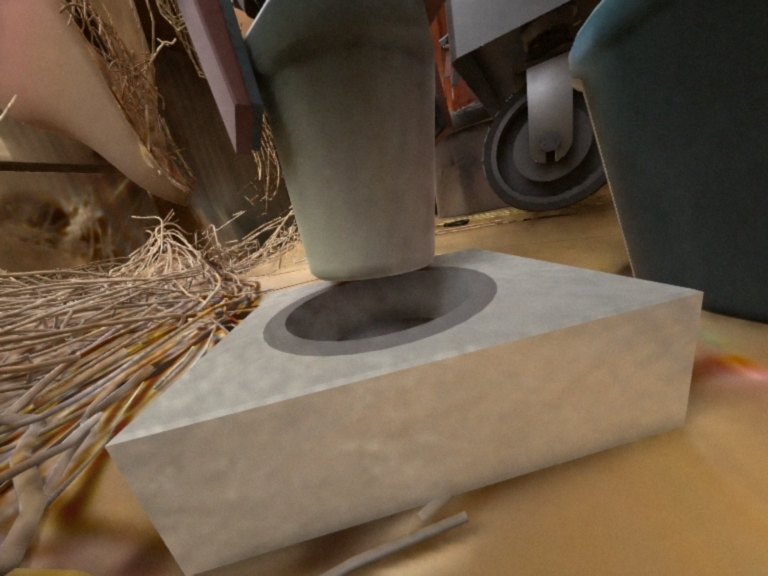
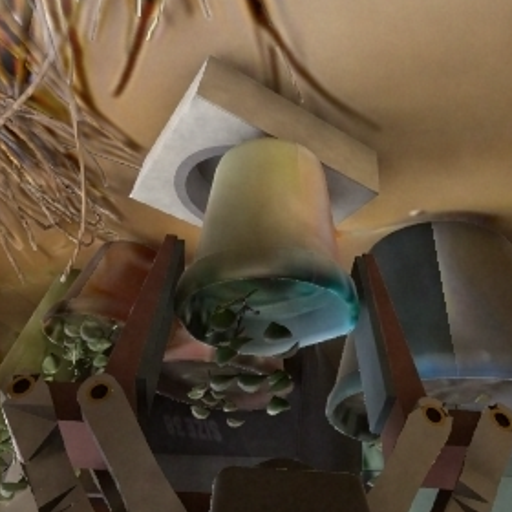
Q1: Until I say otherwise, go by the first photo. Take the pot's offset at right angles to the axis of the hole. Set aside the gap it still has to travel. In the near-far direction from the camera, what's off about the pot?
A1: It's too far from the camera.

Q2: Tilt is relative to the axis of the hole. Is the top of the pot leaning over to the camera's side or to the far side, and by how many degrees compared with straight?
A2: To the far side, 3 degrees.

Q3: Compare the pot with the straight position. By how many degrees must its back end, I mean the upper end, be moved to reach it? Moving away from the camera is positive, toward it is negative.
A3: -3°

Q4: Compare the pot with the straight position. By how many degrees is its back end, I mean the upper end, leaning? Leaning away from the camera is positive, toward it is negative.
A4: +3°

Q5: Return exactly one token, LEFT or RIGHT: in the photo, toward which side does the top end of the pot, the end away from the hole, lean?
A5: RIGHT

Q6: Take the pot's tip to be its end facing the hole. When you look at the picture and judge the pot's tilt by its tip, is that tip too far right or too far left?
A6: The tip is too far left.

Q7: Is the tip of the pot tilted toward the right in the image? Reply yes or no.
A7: no
